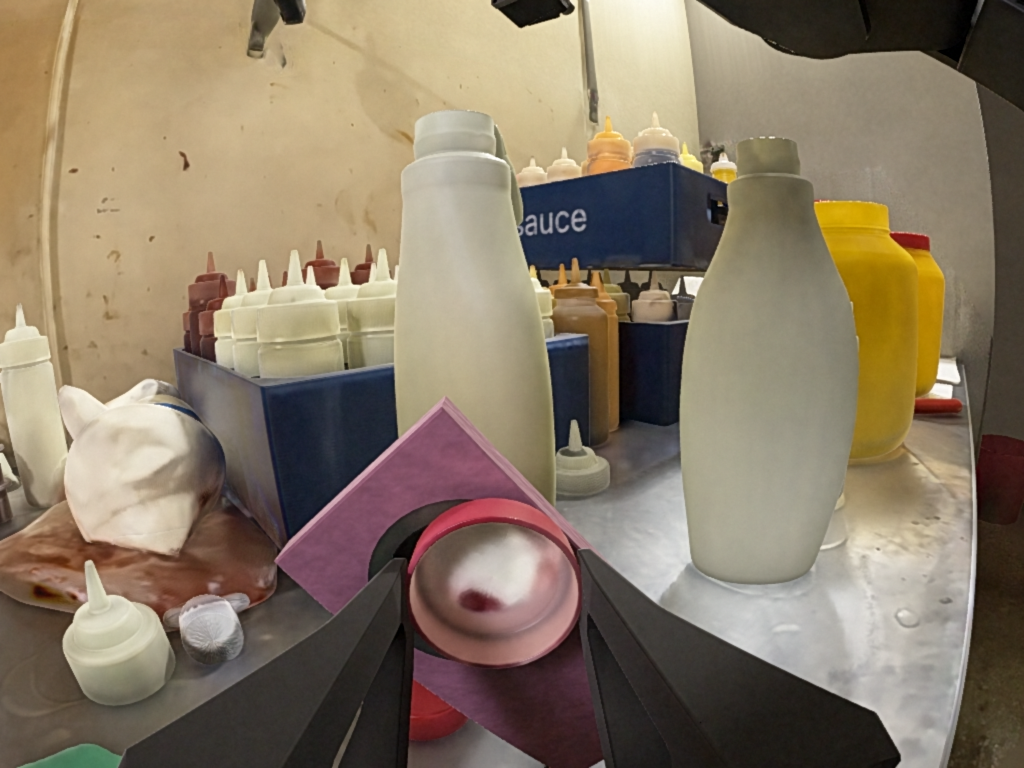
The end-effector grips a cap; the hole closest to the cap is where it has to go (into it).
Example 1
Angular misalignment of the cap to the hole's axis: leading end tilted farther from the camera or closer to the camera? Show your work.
If it were straight, the cap would be seen about 31° from end-on
It's seen about 27° from end-on
Its back end leans 31 - 27 = 4° closer to the camera, so its leading end points farther from the camera
Answer: Farther
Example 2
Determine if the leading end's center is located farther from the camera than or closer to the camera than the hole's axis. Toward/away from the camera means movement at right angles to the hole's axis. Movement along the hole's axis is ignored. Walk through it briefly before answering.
Leading end at [493, 569], hole at [466, 588]
Gap along the axis ≈ 3.4 mm
Pushed straight in, it lands at [493, 562]
Its miss has a component of 27.3 px closer to the camera
Scale that way ≈ 3.4 px/mm
Offset = 27.3 / 3.4 = 8.0 mm
Answer: Closer
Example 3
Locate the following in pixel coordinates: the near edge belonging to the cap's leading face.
[495, 495]
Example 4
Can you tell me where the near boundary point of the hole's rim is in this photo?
[467, 517]
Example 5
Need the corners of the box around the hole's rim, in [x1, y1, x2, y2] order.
[387, 517, 546, 648]
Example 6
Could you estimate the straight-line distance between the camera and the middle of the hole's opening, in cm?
13.1 cm
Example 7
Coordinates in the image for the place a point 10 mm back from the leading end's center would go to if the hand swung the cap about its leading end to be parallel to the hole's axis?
[493, 592]
